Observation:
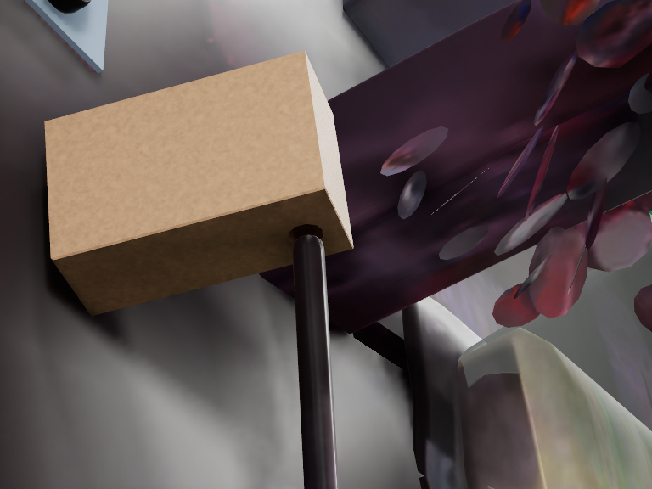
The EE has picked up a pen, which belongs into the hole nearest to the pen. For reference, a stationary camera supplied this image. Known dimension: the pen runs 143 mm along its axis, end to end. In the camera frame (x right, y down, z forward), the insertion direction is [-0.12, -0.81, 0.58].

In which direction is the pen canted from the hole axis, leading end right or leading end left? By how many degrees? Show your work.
Leading end at [308, 242]
50 mm back along its center line: [316, 397]
If it were straight, that would be at [329, 397]
The difference has a component of 12.9 px left
At about 3.87 px/mm, that's 12.9 / 3.87 = 3.3 mm
Its rear end leans asin(3.3 / 50) = 4° that way, so its leading end points right
Answer: right, 4 degrees
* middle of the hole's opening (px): [305, 235]
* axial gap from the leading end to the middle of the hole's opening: 2.1 mm
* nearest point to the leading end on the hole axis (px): [306, 241]
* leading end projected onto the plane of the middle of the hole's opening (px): [307, 235]
